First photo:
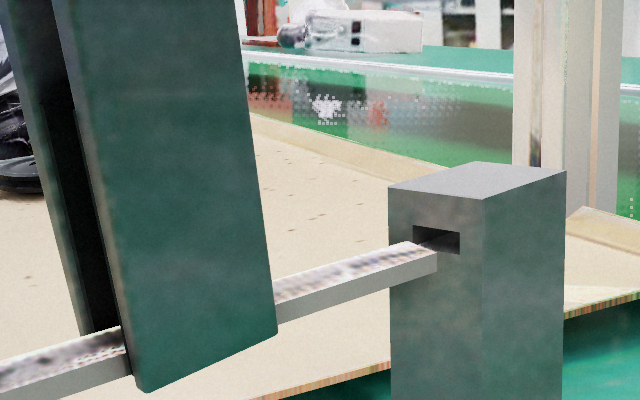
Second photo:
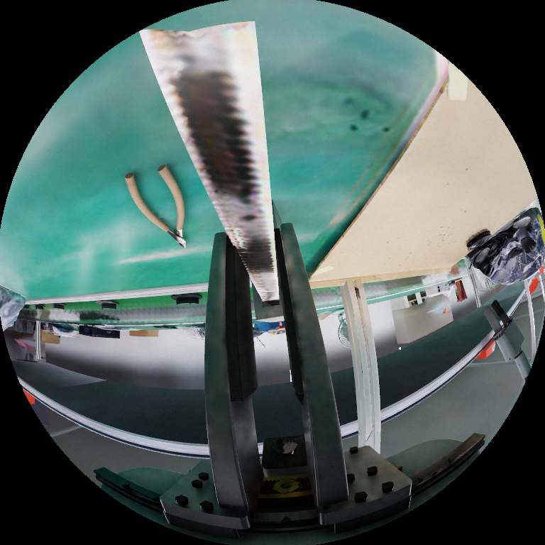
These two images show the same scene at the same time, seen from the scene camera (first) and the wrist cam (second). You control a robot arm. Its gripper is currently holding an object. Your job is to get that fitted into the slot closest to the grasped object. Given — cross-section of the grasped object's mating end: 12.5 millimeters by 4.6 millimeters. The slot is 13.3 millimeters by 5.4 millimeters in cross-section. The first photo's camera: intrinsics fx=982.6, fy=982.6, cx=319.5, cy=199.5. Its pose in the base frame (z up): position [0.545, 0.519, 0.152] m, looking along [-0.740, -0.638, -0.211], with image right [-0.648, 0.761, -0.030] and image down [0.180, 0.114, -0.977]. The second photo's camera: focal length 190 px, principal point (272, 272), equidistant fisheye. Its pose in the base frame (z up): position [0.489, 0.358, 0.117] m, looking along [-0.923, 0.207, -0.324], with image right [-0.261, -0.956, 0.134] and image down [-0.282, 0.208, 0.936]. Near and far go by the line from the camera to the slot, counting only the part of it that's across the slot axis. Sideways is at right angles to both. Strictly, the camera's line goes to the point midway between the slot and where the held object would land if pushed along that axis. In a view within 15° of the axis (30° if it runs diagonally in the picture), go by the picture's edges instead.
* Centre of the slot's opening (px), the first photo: (435, 239)
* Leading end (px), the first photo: (424, 255)
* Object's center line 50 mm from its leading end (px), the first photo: (246, 309)
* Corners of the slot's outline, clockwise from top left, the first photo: (412, 224), (459, 232), (459, 254), (412, 246)
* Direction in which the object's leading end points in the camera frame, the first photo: [0.80, -0.20, 0.57]
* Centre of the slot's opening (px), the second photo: (270, 302)
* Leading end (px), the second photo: (270, 297)
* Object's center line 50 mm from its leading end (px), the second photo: (264, 271)
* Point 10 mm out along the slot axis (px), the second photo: (266, 300)
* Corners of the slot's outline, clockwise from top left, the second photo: (261, 300), (278, 297), (279, 304), (262, 307)
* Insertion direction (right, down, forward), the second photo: [0.26, 0.28, 0.92]
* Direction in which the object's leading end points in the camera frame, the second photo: [0.05, 0.36, 0.93]
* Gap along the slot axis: 3 mm
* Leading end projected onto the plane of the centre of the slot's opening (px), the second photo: (271, 297)
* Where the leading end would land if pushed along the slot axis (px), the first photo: (430, 252)

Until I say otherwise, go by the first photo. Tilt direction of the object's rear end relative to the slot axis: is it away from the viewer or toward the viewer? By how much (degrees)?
Away, 13°

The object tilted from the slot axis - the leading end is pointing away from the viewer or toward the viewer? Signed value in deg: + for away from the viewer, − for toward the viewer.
-13

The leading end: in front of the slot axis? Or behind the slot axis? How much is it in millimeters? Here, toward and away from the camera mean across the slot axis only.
Behind, 3 mm

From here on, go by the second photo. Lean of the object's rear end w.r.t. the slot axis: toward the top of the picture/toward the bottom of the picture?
Up

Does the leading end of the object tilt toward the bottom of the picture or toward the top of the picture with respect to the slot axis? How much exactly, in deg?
Down, 10°
